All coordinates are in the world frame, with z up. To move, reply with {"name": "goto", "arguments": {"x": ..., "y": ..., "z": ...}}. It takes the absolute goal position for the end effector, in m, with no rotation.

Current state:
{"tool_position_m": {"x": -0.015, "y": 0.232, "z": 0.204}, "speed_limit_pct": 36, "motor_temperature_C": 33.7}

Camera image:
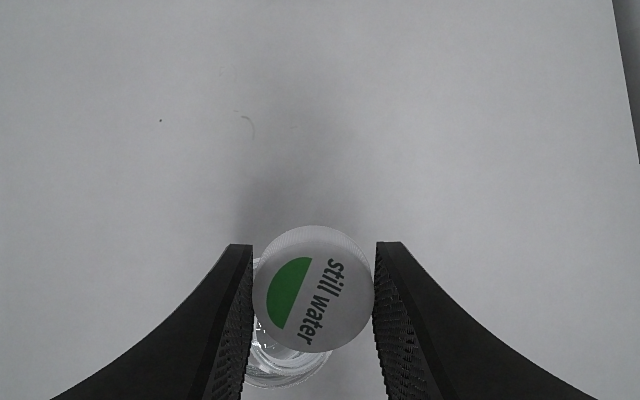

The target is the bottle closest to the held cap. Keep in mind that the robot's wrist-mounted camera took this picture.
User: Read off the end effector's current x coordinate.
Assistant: -0.015
